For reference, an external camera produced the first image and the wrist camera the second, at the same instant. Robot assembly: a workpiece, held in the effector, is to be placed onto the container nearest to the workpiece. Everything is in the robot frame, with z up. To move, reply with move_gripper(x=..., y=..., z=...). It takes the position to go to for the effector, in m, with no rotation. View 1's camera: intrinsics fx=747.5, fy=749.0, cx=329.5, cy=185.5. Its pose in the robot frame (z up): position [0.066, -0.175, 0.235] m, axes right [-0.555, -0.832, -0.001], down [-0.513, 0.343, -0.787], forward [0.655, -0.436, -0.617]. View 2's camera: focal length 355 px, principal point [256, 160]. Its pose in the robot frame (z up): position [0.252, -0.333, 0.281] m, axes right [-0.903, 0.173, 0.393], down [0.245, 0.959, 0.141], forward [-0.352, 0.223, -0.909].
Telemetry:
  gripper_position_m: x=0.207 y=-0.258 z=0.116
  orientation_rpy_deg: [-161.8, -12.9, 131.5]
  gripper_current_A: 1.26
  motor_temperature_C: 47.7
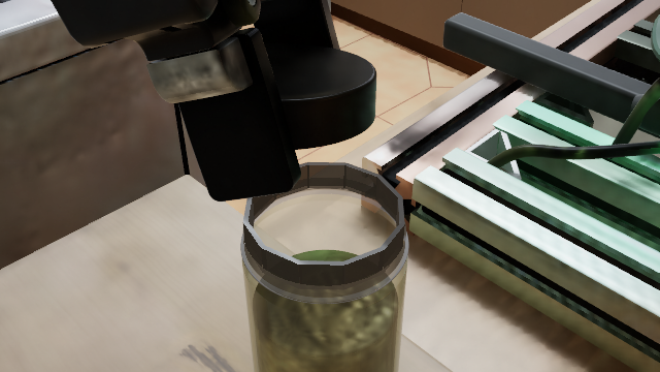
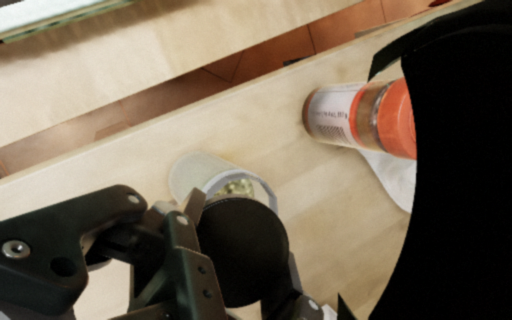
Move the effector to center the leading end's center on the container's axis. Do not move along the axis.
move_gripper(x=0.191, y=-0.261, z=0.116)
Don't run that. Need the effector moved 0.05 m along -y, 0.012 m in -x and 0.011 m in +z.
move_gripper(x=0.195, y=-0.308, z=0.127)
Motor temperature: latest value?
47.7 C
